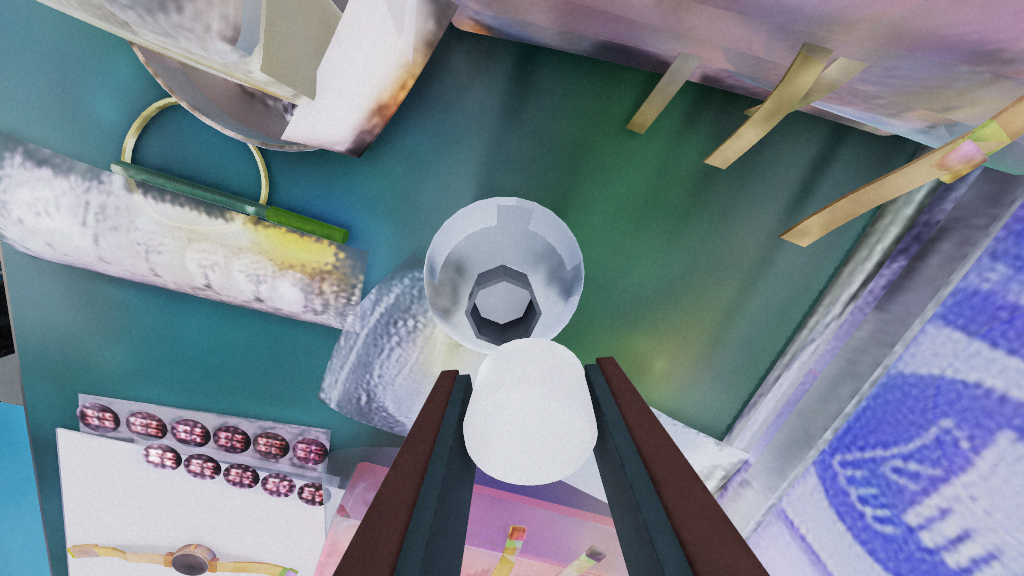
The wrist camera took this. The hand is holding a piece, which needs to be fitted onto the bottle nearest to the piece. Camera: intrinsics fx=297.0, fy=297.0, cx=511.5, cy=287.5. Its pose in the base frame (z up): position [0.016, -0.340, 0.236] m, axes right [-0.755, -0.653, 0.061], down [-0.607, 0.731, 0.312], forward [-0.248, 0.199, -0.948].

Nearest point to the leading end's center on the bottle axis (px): (506, 343)
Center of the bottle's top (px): (504, 313)
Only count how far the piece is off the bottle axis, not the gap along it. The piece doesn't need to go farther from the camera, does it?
No, it doesn't.
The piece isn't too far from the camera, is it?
Yes, it is.
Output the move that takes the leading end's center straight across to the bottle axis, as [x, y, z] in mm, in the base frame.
[12.4, -4.9, 0.0]
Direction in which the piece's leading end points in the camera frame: [0.02, -0.41, 0.91]
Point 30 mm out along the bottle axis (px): (509, 369)
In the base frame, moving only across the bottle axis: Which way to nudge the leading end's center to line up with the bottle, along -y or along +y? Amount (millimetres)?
4.9 mm -y
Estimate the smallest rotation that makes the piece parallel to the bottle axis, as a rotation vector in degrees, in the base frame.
[7, 0, 0]
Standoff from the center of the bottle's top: 18.8 mm
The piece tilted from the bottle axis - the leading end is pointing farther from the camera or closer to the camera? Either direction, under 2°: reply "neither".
Closer
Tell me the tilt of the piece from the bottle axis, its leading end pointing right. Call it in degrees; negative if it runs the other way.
5
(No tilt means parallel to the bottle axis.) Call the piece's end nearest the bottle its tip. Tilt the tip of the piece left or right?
Left
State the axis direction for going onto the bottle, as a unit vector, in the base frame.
[0.00, 0.00, -1.00]
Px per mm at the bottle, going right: 3.3
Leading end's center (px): (530, 383)
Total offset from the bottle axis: 13.3 mm
